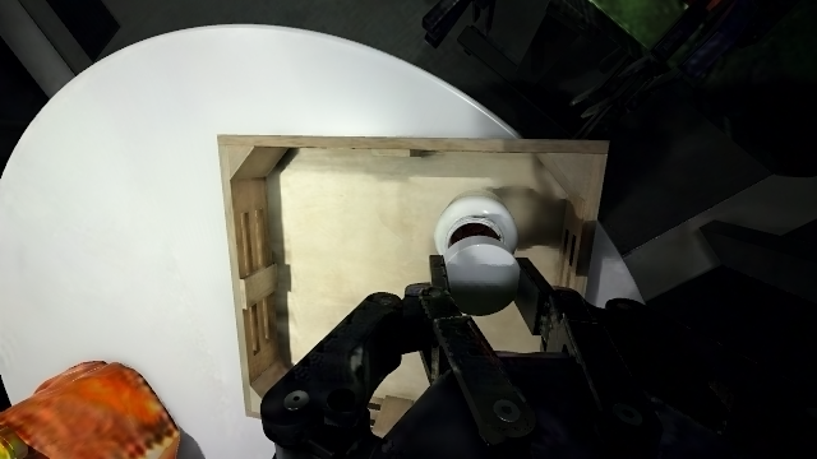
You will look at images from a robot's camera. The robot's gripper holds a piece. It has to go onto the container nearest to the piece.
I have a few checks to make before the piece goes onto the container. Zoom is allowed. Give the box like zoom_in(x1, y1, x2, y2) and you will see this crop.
zoom_in(410, 190, 550, 330)
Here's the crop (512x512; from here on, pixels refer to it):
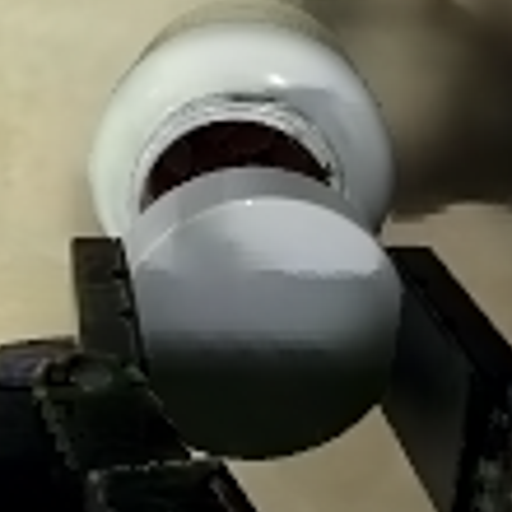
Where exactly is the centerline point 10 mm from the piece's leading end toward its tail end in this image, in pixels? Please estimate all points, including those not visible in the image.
(258, 331)
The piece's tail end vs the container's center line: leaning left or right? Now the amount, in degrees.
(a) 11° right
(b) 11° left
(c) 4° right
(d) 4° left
a
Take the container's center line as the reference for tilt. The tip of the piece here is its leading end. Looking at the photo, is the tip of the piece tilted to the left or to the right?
To the left.
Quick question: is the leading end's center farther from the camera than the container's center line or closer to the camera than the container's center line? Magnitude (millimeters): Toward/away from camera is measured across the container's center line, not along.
Farther, 4 mm
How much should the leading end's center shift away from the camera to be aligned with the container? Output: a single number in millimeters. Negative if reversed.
-4
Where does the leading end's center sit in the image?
(245, 297)
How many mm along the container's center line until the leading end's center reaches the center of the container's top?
Can't tell exactly at this size: probably 16 to 37 mm. A closer look would help.
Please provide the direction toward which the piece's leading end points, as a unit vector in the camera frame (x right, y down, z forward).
[0.02, -0.32, 0.95]
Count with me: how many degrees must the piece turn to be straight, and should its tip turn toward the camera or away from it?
6 degrees, away from the camera.
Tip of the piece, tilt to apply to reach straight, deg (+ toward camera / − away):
-6°
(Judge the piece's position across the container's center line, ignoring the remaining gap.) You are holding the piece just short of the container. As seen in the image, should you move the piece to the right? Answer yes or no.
No
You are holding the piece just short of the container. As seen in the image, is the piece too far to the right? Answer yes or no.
Yes
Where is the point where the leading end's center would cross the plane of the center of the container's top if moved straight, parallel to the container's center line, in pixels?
(246, 235)
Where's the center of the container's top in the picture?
(234, 211)
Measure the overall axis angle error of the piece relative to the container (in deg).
13°
